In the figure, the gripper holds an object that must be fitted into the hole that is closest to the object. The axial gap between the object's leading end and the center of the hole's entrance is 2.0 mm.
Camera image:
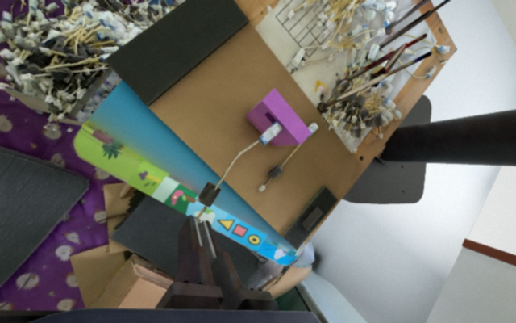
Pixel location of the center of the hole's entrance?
(271, 118)
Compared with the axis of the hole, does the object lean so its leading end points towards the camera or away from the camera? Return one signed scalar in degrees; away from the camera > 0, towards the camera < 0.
0.7
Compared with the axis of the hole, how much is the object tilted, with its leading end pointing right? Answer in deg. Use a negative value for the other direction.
-0.4
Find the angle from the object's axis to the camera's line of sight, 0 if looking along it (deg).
66.7 degrees
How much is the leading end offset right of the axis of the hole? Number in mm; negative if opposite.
11.1
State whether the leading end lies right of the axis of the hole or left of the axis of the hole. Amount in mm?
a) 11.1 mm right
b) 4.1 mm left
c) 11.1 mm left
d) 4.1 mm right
a
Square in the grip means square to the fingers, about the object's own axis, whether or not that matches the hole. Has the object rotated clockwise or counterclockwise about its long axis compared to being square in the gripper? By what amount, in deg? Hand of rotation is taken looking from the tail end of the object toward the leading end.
Unclear from this view: probably between 18.0 degrees counterclockwise and 63.0 degrees counterclockwise. I'd look again from closer, or from another side.
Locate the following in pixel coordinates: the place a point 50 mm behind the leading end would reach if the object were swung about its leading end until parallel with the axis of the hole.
(249, 156)
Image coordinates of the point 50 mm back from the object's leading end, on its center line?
(249, 156)
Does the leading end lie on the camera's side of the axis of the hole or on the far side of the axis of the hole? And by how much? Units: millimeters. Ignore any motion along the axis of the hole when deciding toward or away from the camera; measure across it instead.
Unclear from this view: probably between 16.0 mm to the camera's side and 3.0 mm to the camera's side. A closer look or another angle would help.
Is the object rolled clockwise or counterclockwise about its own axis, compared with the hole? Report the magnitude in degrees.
Unclear from this view: probably between 4.0 degrees clockwise and 42.0 degrees counterclockwise. A closer look or another angle would help.
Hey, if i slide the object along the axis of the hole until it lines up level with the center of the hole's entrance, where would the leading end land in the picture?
(279, 124)
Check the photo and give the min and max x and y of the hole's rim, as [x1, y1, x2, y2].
[264, 111, 278, 125]
